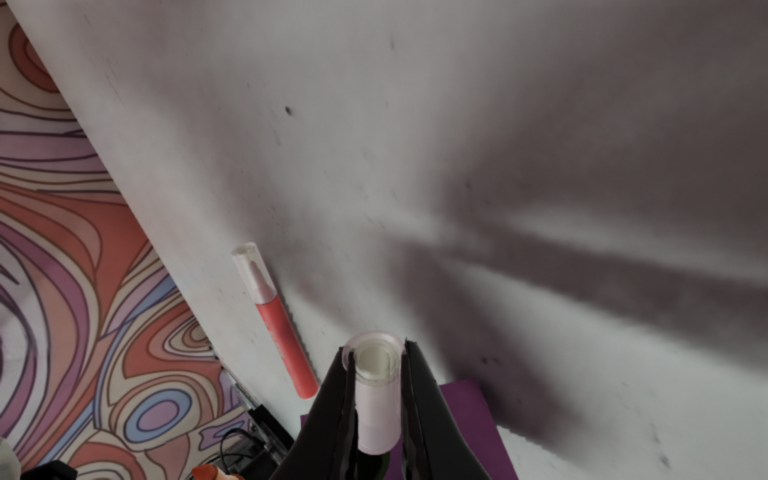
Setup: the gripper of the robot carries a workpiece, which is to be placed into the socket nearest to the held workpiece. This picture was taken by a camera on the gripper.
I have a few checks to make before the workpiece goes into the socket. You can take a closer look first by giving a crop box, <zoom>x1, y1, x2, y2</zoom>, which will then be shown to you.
<zoom>250, 260, 470, 480</zoom>
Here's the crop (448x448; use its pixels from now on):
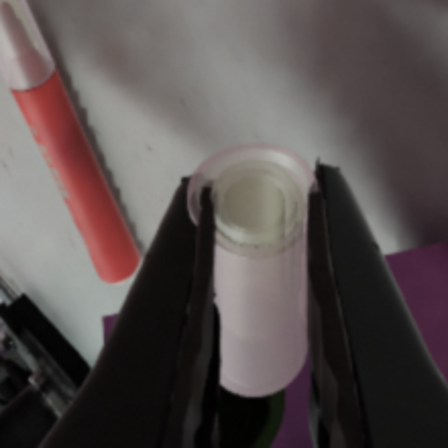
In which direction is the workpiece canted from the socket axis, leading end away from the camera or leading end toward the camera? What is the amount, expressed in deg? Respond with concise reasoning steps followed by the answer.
If it were straight, the workpiece would be seen about 22° from end-on
It's seen about 24° from end-on
Its rear end leans 24 - 22 = 2° away from the camera, so its leading end points toward the camera
Answer: 2° toward
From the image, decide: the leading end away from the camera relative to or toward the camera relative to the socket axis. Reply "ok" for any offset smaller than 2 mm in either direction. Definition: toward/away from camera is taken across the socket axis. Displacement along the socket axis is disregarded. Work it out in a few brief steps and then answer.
Leading end at (255, 340), socket at (215, 397)
Gap along the axis ≈ 8.2 mm
Pushed straight in, it lands at (255, 362)
Its miss has a component of 30.1 px away from the camera
Scale that way ≈ 7.2 px/mm
Offset = 30.1 / 7.2 = 4.2 mm
Answer: Away
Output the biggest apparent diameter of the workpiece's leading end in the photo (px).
108
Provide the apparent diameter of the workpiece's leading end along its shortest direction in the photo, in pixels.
105
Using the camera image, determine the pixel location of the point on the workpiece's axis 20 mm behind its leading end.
(254, 268)
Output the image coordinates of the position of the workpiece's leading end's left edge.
(201, 345)
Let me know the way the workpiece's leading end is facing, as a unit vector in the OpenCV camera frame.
[-0.01, 0.77, 0.64]
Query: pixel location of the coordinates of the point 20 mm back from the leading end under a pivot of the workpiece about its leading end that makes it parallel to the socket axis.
(254, 276)
